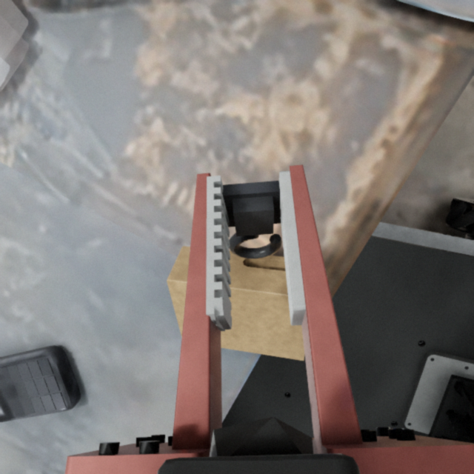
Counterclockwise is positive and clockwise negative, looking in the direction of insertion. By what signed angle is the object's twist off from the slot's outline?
+13°
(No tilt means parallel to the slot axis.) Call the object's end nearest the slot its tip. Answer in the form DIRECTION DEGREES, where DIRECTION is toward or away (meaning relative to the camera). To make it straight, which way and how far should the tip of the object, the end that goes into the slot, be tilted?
toward 19
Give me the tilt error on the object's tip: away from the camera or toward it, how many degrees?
Away from the camera, 19°
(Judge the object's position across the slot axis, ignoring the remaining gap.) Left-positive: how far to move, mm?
-5 mm
